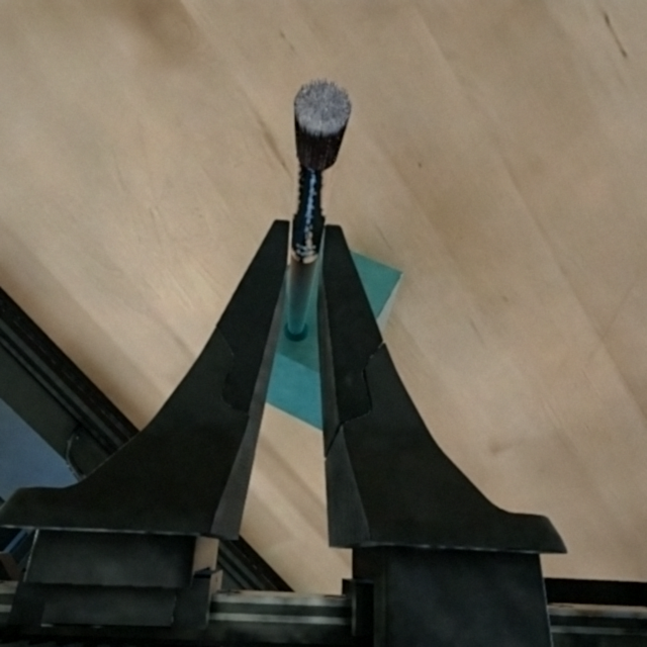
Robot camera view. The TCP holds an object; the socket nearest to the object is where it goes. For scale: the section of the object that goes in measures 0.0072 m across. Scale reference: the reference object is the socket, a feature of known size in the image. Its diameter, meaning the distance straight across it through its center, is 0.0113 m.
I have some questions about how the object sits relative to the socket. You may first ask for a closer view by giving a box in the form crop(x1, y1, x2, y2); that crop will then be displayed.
crop(250, 260, 360, 370)
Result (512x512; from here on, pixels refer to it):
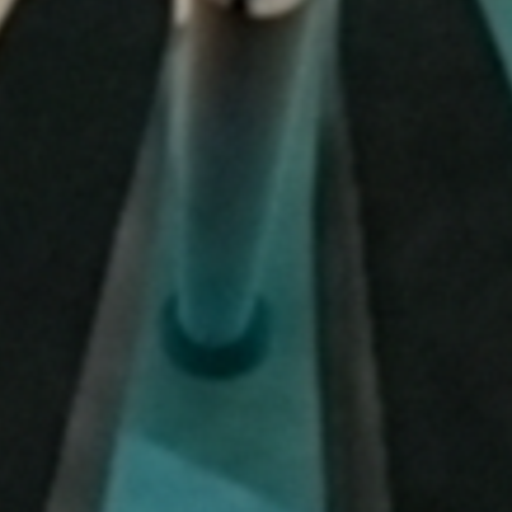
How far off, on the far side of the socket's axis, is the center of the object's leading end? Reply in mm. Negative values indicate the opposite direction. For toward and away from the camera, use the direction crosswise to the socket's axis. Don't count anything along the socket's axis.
0
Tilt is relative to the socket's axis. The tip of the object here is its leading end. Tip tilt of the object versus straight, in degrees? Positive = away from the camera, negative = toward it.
+21.3°
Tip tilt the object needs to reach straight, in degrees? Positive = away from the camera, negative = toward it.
-21.3°
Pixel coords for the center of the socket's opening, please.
(216, 329)
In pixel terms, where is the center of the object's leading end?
(213, 315)
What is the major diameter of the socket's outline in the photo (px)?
122
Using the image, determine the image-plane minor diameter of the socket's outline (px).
100
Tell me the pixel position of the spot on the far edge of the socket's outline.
(220, 280)
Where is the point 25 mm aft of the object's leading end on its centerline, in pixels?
(222, 239)
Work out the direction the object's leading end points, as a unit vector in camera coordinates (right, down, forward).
[-0.09, 0.25, 0.96]
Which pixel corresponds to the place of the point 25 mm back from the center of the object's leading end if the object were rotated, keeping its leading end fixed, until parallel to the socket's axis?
(226, 139)
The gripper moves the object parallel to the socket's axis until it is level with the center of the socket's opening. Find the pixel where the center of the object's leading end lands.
(212, 331)
